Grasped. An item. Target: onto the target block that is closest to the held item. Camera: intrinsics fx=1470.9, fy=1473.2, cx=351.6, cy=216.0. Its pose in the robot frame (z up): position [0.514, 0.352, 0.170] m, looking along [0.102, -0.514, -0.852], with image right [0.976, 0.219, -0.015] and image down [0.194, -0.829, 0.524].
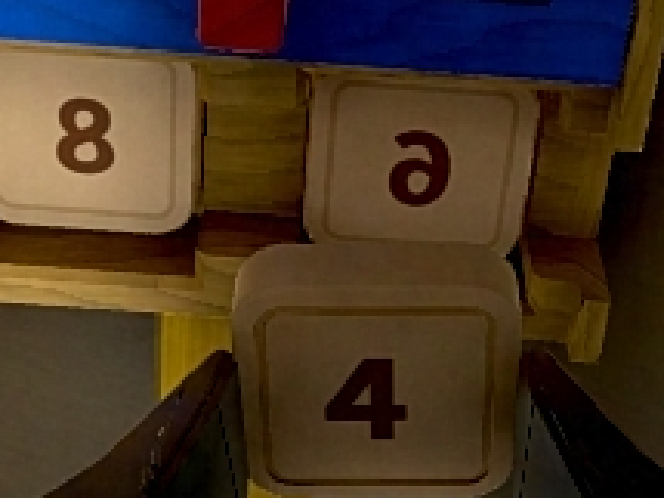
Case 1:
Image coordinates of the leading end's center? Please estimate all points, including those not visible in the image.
[376, 351]

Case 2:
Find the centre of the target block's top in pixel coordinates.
[418, 168]

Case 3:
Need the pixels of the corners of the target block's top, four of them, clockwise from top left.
[311, 56], [547, 74], [516, 270], [299, 255]

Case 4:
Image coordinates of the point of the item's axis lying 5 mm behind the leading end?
[376, 383]

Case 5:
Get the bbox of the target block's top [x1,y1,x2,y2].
[299, 56, 547, 270]

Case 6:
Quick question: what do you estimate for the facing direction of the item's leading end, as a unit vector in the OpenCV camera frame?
[0.02, -0.56, 0.83]

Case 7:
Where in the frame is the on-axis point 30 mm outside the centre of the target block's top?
[425, 307]

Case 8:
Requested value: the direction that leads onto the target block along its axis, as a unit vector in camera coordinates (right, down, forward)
[0.02, -0.52, 0.85]

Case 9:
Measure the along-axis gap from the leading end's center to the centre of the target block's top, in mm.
37.5

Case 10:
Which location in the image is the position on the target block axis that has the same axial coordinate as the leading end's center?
[427, 349]

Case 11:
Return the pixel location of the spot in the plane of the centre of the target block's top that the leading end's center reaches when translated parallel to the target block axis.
[377, 170]

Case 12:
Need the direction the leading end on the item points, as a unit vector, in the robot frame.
[-0.01, 0.05, -1.00]

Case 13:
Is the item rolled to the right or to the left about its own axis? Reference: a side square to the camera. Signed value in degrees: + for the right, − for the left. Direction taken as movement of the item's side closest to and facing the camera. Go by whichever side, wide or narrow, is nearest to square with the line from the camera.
-1

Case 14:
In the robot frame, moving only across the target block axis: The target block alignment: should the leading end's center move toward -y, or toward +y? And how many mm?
1.4 mm +y

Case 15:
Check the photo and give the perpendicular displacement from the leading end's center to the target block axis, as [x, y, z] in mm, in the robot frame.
[5.0, 1.4, 0.0]

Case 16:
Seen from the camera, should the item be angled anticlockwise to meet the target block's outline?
No

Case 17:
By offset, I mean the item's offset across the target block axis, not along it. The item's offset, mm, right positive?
-5.2 mm

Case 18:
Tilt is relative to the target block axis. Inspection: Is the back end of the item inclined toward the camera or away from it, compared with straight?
The back end is inclined 3° away from the camera.
